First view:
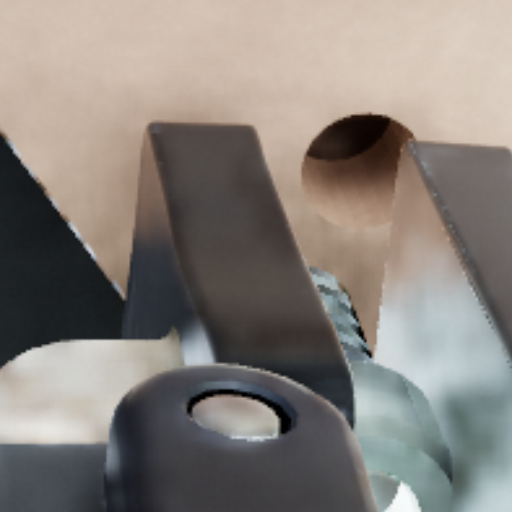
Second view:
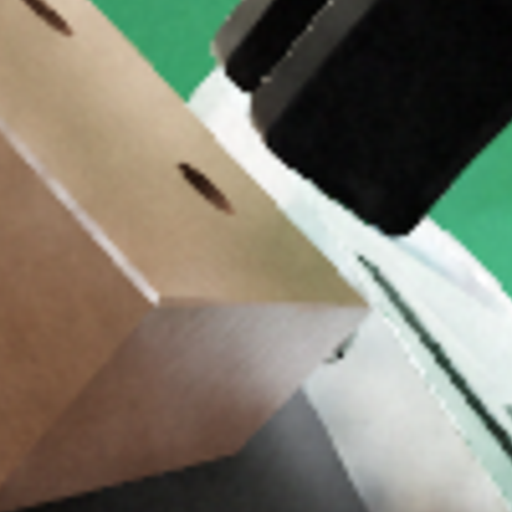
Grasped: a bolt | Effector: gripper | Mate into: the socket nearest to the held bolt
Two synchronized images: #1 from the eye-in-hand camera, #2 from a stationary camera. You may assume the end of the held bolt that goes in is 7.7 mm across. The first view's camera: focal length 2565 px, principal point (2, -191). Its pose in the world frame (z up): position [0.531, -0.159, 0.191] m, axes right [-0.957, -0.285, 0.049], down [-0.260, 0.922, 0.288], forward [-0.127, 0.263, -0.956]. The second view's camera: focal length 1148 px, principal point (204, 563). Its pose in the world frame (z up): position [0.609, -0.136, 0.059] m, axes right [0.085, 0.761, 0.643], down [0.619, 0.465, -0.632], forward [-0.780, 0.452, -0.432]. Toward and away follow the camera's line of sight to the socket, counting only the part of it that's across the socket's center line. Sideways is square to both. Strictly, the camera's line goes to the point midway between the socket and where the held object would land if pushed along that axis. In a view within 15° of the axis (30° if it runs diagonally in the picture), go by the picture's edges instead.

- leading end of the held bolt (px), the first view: (296, 318)
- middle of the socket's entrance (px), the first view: (363, 171)
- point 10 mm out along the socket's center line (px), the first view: (390, 235)
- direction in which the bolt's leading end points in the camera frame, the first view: [-0.05, -0.28, 0.96]
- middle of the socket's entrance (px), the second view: (205, 187)
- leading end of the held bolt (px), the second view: (313, 179)
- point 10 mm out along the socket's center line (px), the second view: (262, 119)
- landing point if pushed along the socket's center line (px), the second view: (258, 240)
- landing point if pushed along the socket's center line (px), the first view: (275, 255)
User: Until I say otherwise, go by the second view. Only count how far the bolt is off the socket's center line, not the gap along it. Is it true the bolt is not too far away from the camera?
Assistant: Yes
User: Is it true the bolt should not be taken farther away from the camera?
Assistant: No
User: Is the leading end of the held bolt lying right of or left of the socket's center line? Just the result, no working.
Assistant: right
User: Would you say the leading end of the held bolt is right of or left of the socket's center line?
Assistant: right
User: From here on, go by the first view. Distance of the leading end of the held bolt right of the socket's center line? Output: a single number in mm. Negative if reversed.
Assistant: -8
